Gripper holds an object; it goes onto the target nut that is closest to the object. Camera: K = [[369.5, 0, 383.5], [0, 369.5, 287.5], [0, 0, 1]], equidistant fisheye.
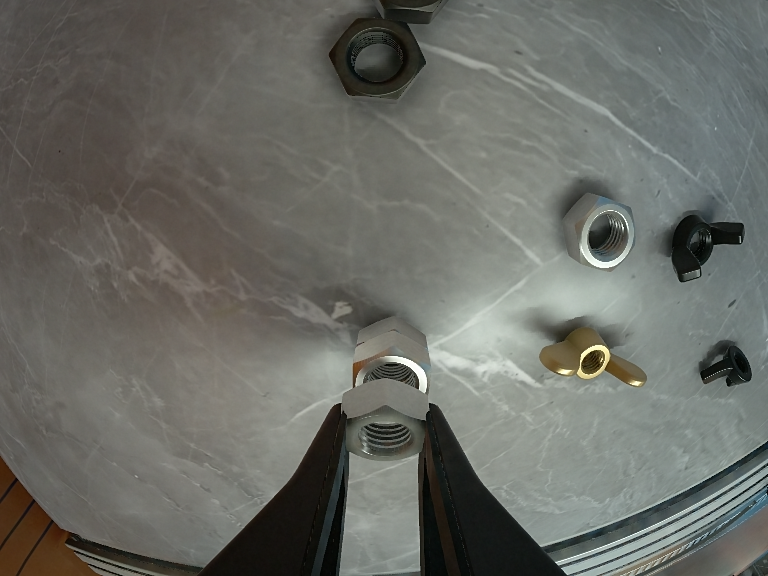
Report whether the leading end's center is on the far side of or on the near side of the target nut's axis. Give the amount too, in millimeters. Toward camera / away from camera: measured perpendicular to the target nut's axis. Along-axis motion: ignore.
far side, 2.5 mm
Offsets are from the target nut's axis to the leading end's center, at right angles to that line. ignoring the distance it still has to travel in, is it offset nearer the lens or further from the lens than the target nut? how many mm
further from the lens, 2.5 mm
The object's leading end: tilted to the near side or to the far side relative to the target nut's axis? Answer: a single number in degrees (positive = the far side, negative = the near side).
-11
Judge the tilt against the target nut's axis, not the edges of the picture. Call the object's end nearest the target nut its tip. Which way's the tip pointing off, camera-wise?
Toward the camera.
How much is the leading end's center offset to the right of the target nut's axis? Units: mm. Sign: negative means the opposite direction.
-1.7
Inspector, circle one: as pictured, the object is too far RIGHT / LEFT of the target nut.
Left
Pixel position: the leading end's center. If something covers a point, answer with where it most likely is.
x=384, y=406
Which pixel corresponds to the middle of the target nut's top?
x=391, y=386
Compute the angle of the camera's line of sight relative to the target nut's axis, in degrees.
36°
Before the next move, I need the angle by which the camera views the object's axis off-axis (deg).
50°
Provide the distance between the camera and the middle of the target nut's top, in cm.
11.2 cm
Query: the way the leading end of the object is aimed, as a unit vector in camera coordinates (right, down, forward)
[0.01, -0.53, 0.85]
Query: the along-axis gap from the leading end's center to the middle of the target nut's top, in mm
6.6 mm
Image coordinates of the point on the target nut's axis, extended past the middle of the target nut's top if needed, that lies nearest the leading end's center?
x=391, y=400
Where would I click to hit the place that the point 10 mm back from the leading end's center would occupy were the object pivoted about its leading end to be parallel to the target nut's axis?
x=384, y=429
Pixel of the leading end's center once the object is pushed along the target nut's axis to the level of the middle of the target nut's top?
x=385, y=392
